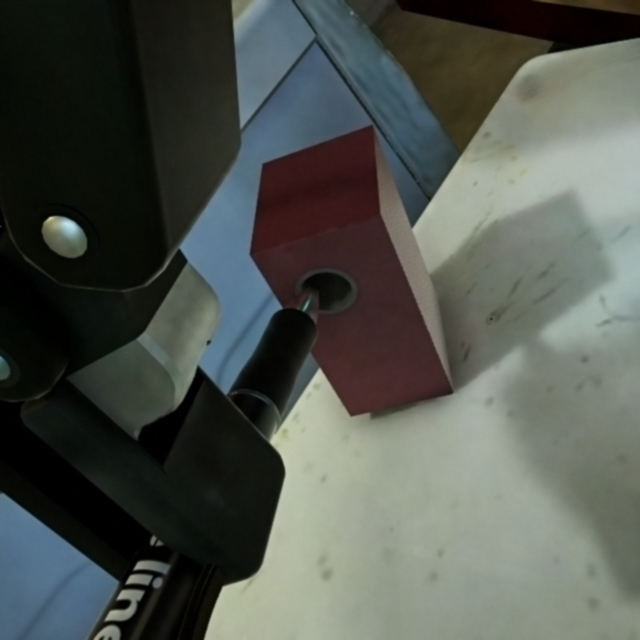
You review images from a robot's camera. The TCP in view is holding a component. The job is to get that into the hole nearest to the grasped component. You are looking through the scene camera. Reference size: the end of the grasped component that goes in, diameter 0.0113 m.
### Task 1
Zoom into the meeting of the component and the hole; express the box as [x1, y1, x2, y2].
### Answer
[160, 180, 450, 470]
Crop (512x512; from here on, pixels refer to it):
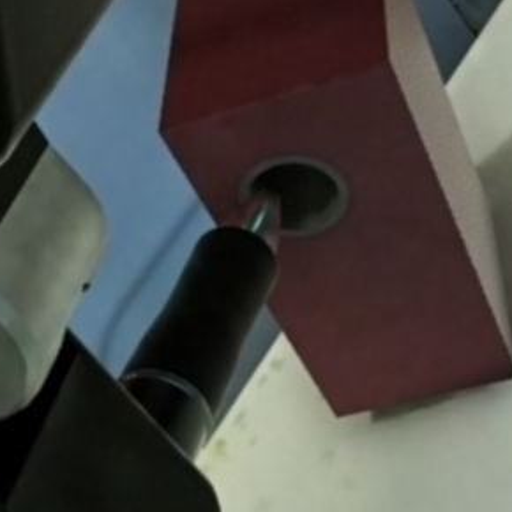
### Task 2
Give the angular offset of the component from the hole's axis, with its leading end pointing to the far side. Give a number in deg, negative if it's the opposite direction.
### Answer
17
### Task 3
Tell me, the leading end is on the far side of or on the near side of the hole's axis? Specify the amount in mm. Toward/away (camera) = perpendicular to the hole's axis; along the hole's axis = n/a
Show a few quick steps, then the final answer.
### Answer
Leading end at (269, 197), hole at (293, 197)
Gap along the axis ≈ 5.4 mm
Pushed straight in, it lands at (270, 172)
Its miss has a component of 24.9 px to the near side
Scale that way ≈ 5.01 px/mm
Offset = 24.9 / 5.01 = 5.0 mm
Answer: near side, 5.0 mm
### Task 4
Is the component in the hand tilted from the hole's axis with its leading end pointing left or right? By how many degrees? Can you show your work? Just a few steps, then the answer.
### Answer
Leading end at (269, 197)
30 mm back along its center line: (214, 307)
If it were straight, that would be at (263, 365)
The difference has a component of 48.9 px left
At about 8.27 px/mm, that's 48.9 / 8.27 = 5.9 mm
Its tail end leans asin(5.9 / 30) = 11° that way, so its leading end points right
Answer: right, 11°
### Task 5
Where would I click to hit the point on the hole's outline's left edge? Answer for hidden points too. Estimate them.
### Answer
(247, 196)
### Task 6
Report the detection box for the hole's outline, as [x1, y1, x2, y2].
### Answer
[247, 163, 339, 230]
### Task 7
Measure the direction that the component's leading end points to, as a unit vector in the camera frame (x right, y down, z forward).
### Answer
[0.21, -0.47, 0.86]
